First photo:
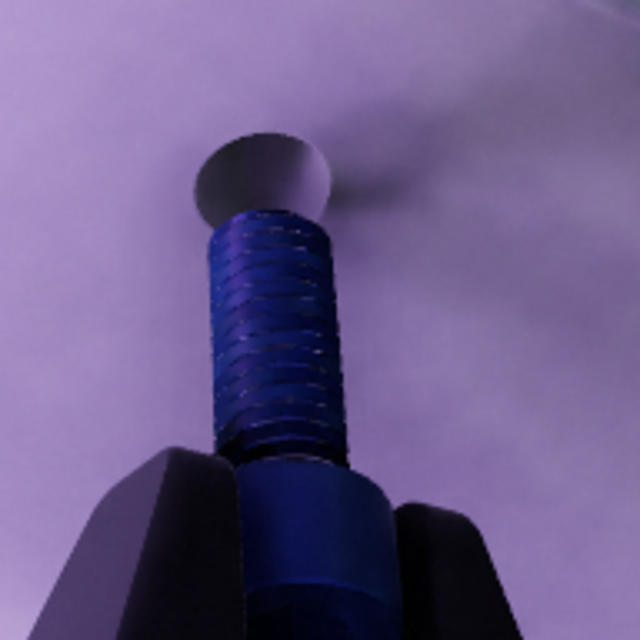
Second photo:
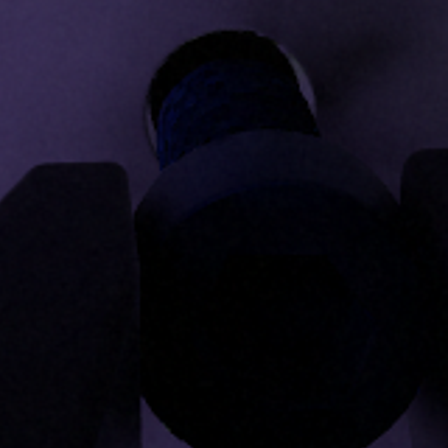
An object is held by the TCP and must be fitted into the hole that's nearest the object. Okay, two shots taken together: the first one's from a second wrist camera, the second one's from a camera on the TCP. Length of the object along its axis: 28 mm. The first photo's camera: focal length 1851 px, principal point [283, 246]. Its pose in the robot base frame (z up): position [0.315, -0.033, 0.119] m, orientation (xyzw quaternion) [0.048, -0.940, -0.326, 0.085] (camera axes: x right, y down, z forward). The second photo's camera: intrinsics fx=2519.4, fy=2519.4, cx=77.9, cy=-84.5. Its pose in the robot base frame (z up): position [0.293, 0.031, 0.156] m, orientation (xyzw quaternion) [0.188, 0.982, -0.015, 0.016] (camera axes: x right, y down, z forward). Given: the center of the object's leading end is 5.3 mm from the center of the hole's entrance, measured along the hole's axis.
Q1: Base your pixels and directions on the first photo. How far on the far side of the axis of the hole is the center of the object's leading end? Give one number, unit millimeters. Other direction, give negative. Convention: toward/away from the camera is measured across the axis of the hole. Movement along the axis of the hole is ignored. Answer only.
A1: 0.5
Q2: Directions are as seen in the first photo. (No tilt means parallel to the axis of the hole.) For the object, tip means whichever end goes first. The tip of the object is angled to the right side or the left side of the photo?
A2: It is angled to the right side.
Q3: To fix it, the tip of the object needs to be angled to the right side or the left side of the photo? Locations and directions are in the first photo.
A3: It needs to be angled to the left side.
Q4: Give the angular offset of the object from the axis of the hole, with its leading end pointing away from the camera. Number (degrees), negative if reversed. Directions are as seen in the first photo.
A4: -11
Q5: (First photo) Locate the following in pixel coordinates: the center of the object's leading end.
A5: [269, 244]
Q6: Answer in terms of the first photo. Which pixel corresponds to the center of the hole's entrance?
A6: [263, 189]
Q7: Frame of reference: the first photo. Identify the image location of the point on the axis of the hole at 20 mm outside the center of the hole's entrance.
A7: [303, 392]
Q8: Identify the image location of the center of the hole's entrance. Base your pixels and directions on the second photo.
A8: [230, 114]
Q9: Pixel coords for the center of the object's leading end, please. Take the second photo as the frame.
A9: [233, 130]
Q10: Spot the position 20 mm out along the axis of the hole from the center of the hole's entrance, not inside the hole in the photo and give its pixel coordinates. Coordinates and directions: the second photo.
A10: [240, 138]
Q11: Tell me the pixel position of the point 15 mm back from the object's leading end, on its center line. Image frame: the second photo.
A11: [256, 221]
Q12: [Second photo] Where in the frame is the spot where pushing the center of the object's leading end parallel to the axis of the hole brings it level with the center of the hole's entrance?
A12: [231, 124]
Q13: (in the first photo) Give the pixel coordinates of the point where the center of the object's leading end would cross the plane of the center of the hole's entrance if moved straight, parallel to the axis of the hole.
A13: [259, 195]
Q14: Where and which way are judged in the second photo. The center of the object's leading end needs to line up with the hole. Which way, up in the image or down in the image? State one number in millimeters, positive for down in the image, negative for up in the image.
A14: -0.6
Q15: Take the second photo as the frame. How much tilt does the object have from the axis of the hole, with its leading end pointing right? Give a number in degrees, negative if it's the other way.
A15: -3
